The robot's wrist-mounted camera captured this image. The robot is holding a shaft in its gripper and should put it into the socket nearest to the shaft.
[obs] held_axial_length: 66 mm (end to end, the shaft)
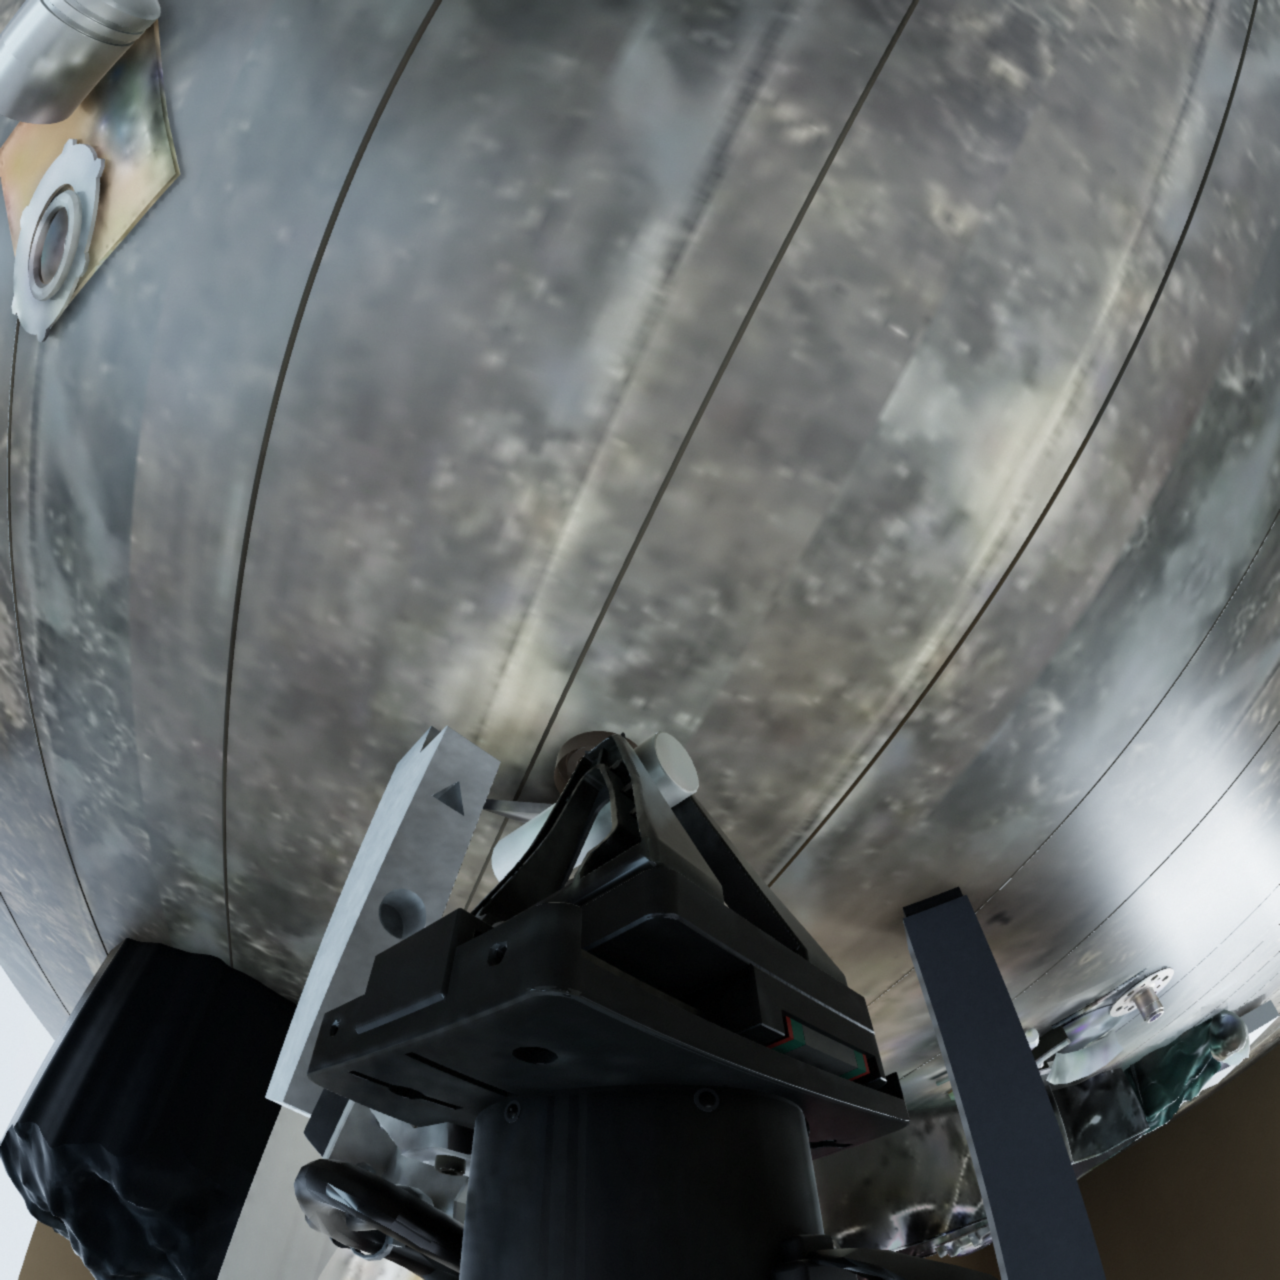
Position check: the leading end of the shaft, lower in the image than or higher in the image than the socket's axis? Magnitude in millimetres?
Lower, 1.3 mm
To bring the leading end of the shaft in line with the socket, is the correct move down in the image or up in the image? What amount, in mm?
Up, 1.3 mm
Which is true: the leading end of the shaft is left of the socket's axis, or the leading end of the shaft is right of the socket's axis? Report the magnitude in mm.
Right, 5.8 mm
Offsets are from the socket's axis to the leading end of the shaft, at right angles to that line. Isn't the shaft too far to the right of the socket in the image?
Yes
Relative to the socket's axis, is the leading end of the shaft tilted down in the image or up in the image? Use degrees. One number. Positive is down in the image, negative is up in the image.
9
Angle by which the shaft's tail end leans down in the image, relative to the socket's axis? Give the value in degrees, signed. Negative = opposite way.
-9
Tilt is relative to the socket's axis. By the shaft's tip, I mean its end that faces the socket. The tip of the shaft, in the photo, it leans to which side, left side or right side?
left
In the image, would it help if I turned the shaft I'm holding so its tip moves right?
Yes
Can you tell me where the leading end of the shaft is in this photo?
(514,866)
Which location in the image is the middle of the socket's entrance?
(403,913)
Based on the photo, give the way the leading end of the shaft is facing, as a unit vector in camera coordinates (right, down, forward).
[-0.75, 0.57, 0.33]
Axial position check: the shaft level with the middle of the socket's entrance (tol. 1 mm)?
No
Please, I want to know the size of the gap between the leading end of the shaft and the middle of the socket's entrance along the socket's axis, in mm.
78.9 mm
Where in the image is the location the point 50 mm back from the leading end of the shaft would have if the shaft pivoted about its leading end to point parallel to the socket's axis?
(614,808)
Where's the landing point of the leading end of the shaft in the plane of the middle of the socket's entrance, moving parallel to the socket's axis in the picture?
(415,920)
